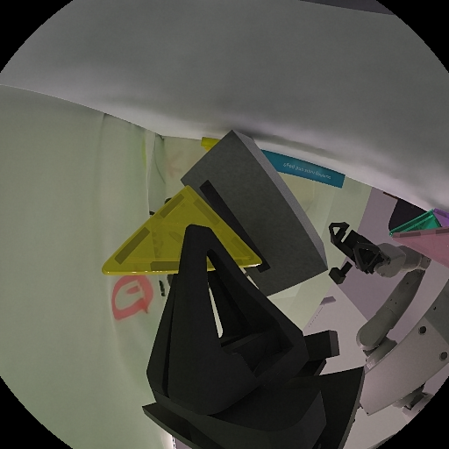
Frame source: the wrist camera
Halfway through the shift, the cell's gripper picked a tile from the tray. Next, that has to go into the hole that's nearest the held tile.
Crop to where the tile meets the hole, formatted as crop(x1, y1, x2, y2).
crop(170, 150, 340, 320)
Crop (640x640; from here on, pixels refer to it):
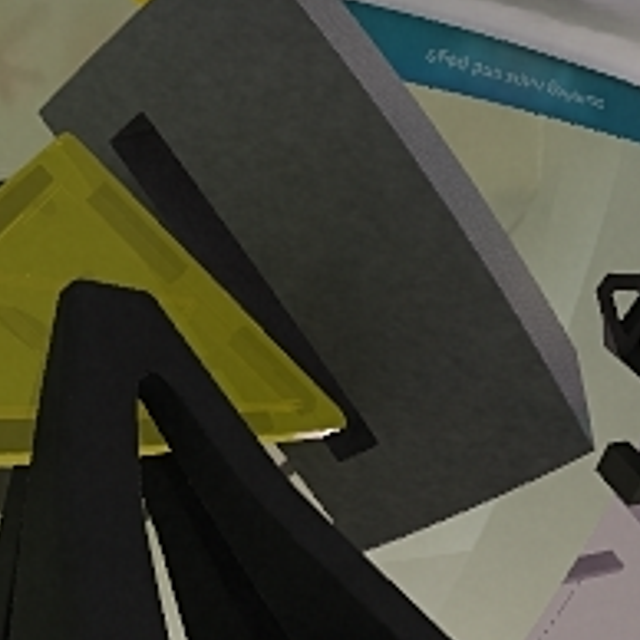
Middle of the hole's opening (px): (244, 292)
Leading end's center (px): (207, 290)
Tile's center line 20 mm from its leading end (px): (169, 364)
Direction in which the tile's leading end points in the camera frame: [0.28, -0.54, 0.79]
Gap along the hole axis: 9.3 mm
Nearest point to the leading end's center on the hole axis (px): (226, 309)
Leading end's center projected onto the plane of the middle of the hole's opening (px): (227, 274)
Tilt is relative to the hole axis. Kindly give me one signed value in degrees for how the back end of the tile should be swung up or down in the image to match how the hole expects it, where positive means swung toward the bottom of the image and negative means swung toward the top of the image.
-15°
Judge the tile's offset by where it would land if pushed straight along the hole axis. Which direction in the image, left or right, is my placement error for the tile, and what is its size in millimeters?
Left, 3.5 mm
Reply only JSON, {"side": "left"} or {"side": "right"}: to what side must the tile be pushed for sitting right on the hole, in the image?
{"side": "right"}
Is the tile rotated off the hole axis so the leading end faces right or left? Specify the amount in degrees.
6° left
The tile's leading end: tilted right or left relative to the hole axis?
Left
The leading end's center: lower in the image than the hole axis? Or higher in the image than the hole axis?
Higher
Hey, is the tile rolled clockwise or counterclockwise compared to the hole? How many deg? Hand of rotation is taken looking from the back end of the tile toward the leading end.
0°
